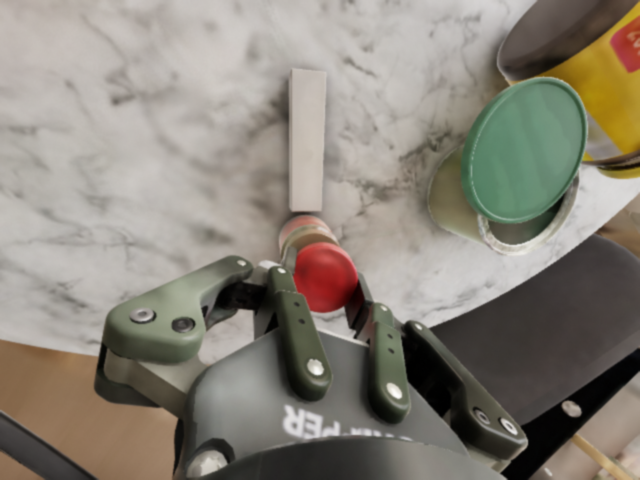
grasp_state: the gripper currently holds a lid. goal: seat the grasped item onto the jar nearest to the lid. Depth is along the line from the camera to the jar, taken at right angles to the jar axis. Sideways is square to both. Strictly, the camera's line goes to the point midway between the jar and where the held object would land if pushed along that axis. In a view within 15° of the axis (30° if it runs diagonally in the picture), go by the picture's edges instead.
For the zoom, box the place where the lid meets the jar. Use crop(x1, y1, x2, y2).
crop(260, 200, 380, 320)
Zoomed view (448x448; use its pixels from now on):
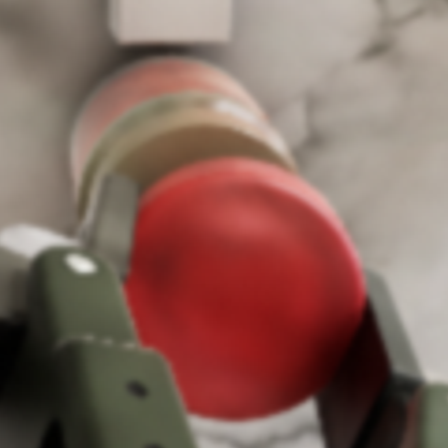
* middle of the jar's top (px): [202, 230]
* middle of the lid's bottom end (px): [232, 278]
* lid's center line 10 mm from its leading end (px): [237, 298]
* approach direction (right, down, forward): [-0.21, -0.31, 0.93]
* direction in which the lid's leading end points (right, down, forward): [-0.07, -0.20, 0.98]
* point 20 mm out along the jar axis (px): [225, 278]
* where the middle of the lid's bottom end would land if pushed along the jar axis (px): [221, 257]

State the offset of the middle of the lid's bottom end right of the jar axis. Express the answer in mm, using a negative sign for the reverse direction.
1.1

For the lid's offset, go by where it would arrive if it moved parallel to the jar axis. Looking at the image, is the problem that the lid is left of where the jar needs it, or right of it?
It's right of it.

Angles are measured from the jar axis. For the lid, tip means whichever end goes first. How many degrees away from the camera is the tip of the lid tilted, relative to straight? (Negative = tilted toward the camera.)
10°

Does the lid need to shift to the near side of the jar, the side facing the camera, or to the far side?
near

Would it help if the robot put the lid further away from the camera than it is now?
No
